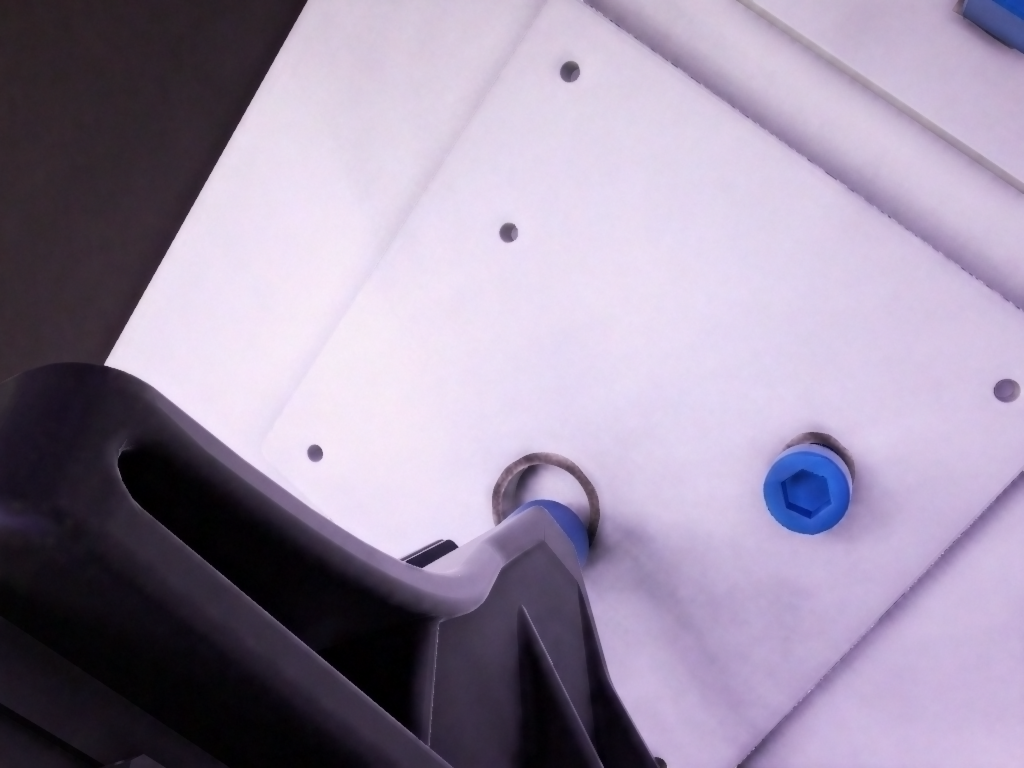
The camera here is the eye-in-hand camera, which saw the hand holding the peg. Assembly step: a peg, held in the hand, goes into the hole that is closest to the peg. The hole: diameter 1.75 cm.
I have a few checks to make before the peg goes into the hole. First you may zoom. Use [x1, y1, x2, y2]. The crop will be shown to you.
[450, 450, 700, 700]
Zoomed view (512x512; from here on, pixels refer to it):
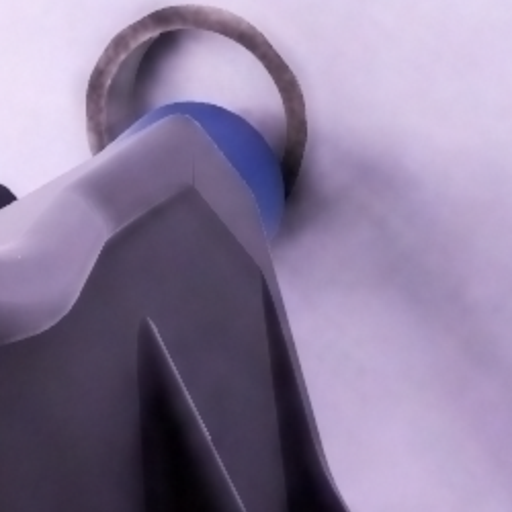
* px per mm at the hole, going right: 10.4
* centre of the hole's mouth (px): (193, 123)
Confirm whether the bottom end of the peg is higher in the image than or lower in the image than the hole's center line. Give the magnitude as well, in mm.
5.0 mm lower
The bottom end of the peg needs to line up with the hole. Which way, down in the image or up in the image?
up
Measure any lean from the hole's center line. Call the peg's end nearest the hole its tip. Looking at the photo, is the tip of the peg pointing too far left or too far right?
It's pointing too far left.
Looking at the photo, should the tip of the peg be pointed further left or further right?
It should be pointed further right.
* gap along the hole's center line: 2.9 mm
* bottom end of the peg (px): (198, 186)
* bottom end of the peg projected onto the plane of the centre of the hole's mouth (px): (208, 178)
